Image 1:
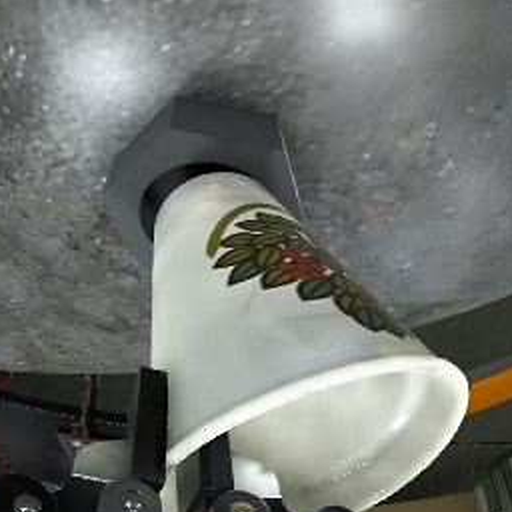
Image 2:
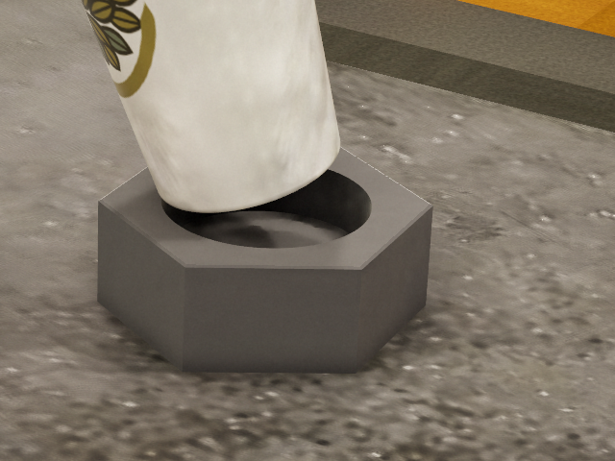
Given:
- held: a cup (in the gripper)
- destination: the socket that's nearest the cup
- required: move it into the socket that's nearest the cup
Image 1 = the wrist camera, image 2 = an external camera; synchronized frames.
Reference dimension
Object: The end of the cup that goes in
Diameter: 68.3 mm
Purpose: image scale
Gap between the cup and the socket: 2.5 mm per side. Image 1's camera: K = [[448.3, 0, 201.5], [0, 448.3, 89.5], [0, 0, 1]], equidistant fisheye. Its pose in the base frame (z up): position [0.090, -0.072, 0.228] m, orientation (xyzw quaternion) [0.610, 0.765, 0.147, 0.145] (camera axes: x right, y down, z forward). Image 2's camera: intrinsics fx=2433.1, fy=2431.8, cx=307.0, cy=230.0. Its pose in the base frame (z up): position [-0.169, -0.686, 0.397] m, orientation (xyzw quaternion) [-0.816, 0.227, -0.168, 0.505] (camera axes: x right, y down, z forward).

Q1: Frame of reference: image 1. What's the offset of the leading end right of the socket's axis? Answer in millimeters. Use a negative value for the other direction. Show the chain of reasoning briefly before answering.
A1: Leading end at [216, 228], socket at [205, 218]
Gap along the axis ≈ 10.6 mm
Pushed straight in, it lands at [217, 215]
Its miss has a component of 11.2 px right
Scale that way ≈ 1.85 px/mm
Offset = 11.2 / 1.85 = 6.1 mm
Answer: +6.1
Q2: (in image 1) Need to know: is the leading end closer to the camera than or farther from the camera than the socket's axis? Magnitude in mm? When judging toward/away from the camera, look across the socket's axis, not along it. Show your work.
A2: Image 1: leading end at [216, 228], socket at [205, 218]
Image 2: leading end at [250, 170], socket at [266, 201]
Let g be the gap along the axis, d the offset away from image 1's camera, and s the offset to the right in image 1
s ≈ 6.1 mm
In image 1 it looks 4.9 mm out along the axis: 0.65 g + 0.76 d - 0.01 s = 4.9
In image 2 it looks 10.7 mm out along the axis: 0.91 g + 0.3 d + 0.3 s = 10.7
Solving: g = 10.6 mm, d = -2.5 mm
Answer: 2.5 mm closer
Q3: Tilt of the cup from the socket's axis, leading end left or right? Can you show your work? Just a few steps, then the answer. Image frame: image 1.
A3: Leading end at [216, 228]
50 mm back along its center line: [239, 283]
If it were straight, that would be at [215, 302]
The difference has a component of 22.7 px right
At about 2.34 px/mm, that's 22.7 / 2.34 = 9.7 mm
Its tail end leans asin(9.7 / 50) = 11° that way, so its leading end points left
Answer: Left
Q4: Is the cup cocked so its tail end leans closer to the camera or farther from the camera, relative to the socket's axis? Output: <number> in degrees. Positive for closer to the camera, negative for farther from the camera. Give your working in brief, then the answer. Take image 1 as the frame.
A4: Leading end at [216, 228]
50 mm back along its center line: [239, 283]
If it were straight, that would be at [215, 302]
The difference has a component of 15.8 px closer to the camera
At about 1.47 px/mm, that's 15.8 / 1.47 = 10.7 mm
Its tail end leans asin(10.7 / 50) = 12° that way, so its leading end points farther from the camera
Answer: +12
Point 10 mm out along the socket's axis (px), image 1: [205, 230]
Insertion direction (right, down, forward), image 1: [0.04, -0.40, 0.91]
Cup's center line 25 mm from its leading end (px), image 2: [231, 105]
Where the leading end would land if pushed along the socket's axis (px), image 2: [249, 197]
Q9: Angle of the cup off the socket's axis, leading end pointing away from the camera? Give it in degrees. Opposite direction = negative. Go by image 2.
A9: +1
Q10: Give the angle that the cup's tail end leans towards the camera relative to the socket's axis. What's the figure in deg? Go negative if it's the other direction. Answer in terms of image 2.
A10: +1
